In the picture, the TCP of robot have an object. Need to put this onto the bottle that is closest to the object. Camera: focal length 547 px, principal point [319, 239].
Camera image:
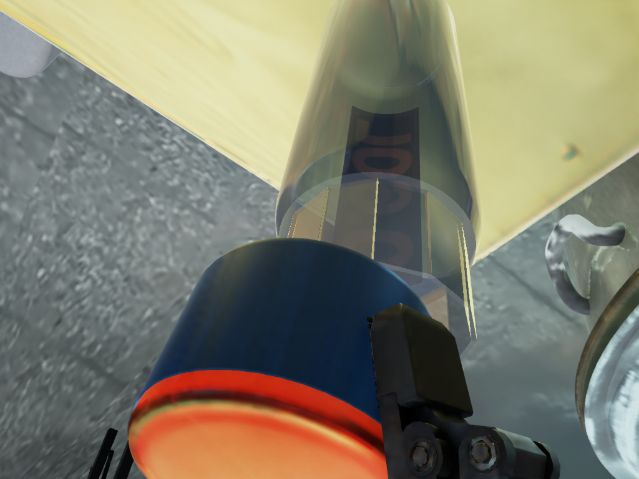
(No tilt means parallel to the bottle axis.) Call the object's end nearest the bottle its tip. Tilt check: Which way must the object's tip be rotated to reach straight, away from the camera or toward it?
The tip must be rotated 4.1° toward the camera.
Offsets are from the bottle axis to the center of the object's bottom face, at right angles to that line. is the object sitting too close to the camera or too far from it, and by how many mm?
too close to the camera, 6.9 mm
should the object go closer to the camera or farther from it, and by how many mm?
farther from the camera, 6.9 mm
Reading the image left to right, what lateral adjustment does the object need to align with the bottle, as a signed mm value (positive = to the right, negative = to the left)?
+14.8 mm
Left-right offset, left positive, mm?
14.8 mm
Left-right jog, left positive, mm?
-14.8 mm
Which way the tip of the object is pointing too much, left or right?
It points too much to the right.
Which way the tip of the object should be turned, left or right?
It should be turned to the left.
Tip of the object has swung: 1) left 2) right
2
